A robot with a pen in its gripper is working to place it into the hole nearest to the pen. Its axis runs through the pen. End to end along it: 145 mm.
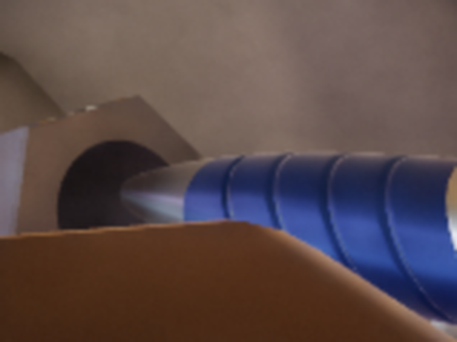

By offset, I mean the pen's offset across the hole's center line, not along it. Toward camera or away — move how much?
1.0 mm toward the camera.
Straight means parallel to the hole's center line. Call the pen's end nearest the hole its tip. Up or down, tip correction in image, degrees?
Down 13°
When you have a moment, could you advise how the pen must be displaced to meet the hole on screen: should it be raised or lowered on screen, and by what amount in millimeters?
Lowered, 1.7 mm
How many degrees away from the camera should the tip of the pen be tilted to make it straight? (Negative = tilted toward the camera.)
-5°
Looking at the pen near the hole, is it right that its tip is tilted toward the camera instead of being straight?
No
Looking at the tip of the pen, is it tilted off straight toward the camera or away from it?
Away
